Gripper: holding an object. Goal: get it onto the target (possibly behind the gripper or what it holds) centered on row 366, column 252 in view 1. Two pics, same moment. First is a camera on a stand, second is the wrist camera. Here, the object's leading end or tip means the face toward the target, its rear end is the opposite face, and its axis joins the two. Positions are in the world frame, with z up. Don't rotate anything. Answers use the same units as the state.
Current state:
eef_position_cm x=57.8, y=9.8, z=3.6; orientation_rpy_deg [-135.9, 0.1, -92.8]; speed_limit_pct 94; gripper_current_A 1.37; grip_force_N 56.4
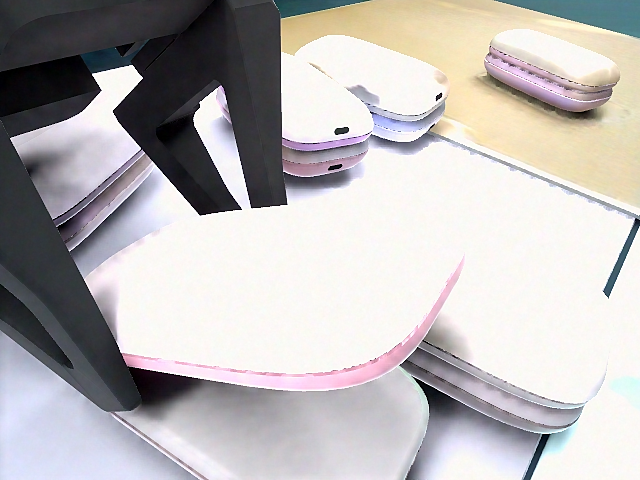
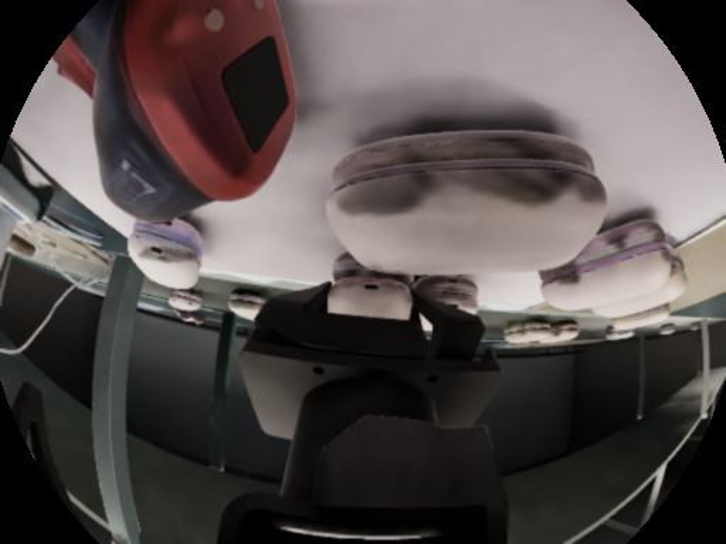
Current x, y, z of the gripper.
x=57.8, y=9.8, z=3.6
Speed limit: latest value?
94%
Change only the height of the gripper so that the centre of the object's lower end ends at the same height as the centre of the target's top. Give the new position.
x=57.8, y=9.8, z=1.1
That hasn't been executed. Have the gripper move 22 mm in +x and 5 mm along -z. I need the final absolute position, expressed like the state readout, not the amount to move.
x=60.0, y=9.8, z=3.1
